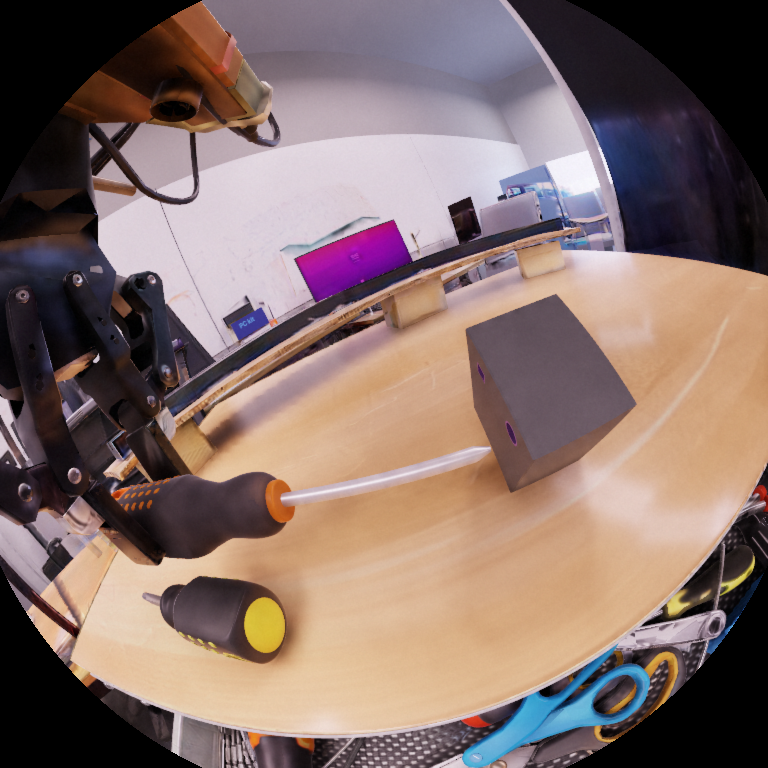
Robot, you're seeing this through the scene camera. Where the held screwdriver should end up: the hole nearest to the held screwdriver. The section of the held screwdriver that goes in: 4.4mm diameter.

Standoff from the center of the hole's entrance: 7 mm
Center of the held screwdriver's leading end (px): (490, 448)
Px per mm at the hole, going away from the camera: 0.8
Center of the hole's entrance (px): (511, 433)
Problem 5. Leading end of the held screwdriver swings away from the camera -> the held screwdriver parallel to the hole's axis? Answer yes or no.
No
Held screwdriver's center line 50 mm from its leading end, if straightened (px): (323, 506)
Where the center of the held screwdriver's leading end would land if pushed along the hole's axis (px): (512, 439)
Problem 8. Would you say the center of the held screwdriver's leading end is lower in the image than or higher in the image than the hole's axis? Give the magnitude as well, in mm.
Lower, 2 mm
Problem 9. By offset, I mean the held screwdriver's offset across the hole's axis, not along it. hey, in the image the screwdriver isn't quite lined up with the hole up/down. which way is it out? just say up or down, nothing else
down
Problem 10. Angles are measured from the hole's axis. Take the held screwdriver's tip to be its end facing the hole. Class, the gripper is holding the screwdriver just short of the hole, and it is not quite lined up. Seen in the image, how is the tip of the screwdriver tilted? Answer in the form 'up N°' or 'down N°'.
down 4°
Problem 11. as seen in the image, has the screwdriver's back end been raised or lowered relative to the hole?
it's been raised.
